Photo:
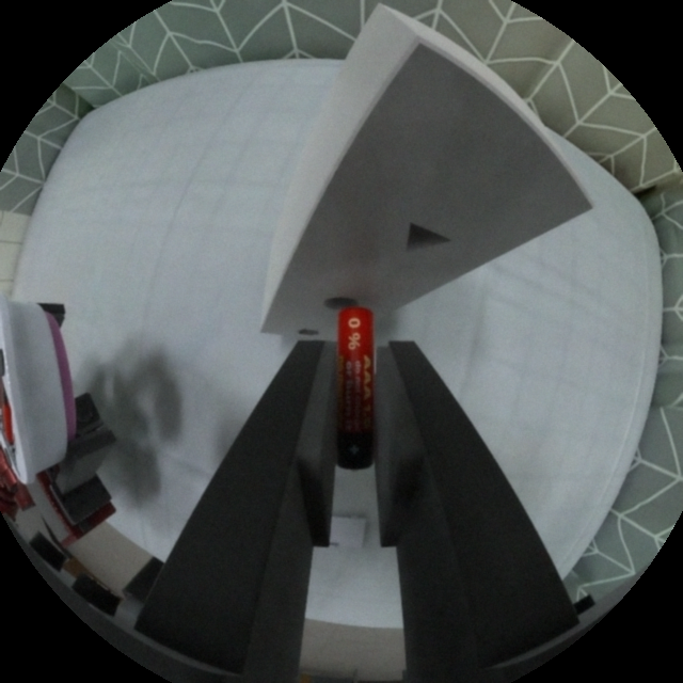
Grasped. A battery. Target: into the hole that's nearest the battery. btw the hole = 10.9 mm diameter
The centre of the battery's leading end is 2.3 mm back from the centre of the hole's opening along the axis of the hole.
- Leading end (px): (355, 311)
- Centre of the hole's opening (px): (341, 304)
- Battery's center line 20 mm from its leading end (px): (355, 381)
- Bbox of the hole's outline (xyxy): [323, 297, 360, 310]
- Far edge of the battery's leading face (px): (355, 317)
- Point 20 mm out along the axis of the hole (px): (339, 372)
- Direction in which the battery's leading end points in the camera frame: [0.01, -0.97, 0.23]
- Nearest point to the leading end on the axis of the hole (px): (341, 311)
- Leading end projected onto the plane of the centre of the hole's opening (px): (356, 303)
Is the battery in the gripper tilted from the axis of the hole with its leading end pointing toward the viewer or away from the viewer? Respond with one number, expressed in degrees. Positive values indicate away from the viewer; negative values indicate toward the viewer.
+1
